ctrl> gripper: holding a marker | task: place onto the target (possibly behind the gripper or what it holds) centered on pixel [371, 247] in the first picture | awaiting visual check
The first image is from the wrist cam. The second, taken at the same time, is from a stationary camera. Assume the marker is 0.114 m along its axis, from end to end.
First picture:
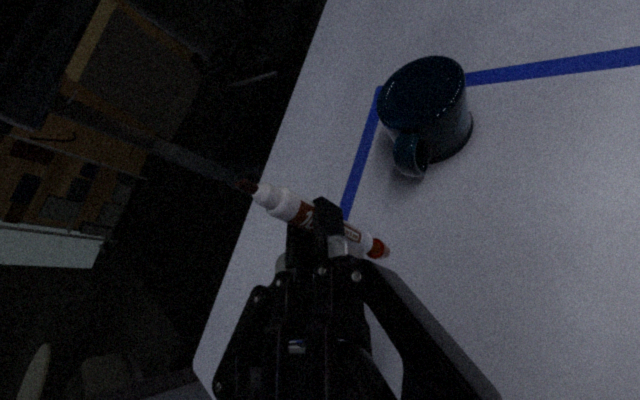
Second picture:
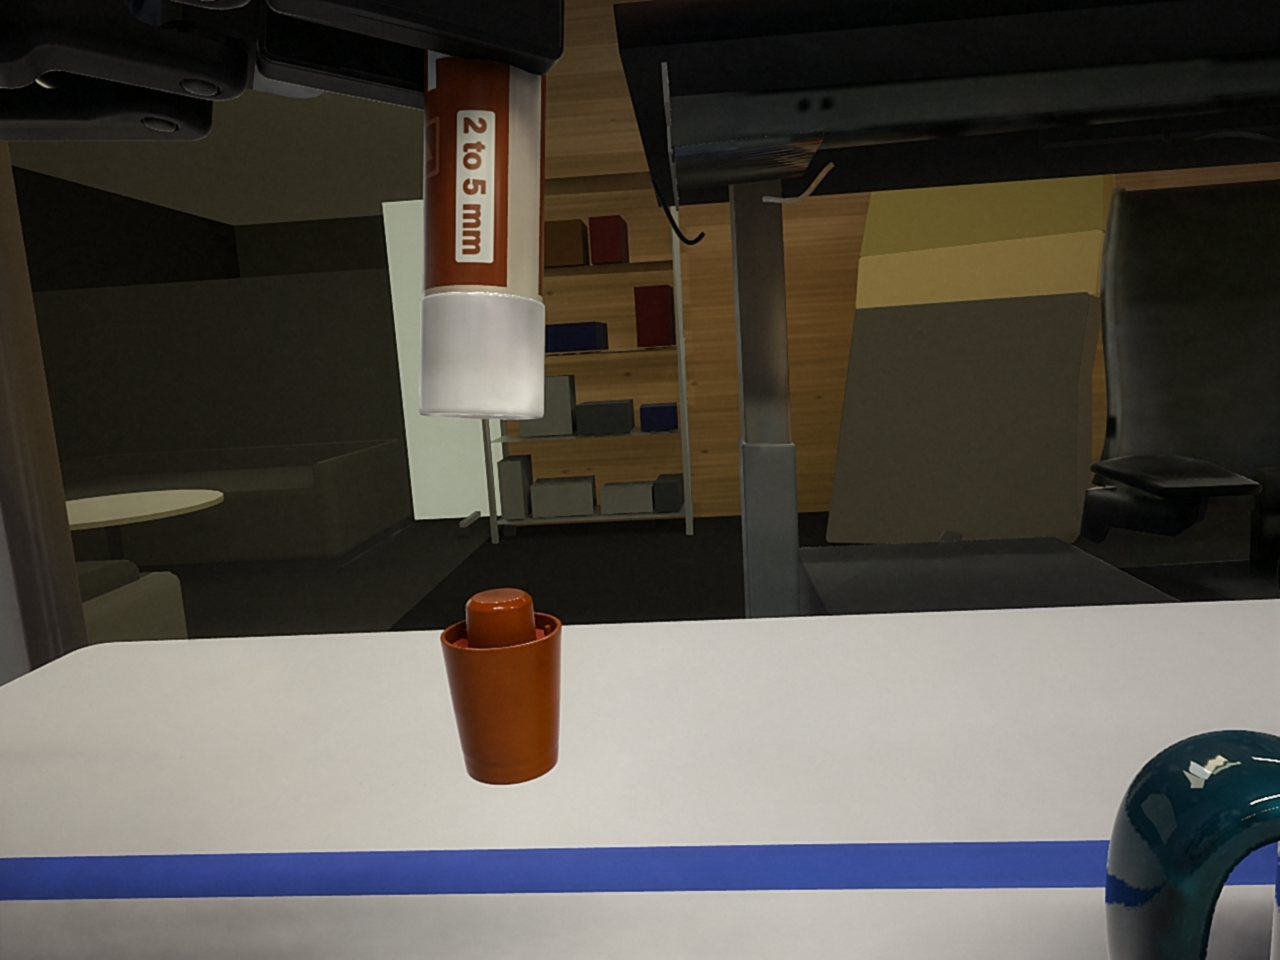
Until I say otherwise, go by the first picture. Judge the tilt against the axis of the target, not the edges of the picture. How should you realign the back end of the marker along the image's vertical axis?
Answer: Tilt it down
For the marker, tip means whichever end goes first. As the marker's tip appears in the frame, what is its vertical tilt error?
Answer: Tip tilted down
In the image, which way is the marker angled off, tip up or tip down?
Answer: Tip down
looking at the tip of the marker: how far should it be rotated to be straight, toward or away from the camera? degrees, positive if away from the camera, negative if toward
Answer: +7°
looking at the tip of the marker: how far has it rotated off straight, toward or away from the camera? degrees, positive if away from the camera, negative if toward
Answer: -7°
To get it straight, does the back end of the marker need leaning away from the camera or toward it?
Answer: Toward the camera
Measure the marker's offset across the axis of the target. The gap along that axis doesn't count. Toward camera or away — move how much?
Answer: 4.1 mm away from the camera.
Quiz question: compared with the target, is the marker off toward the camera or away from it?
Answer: Toward it
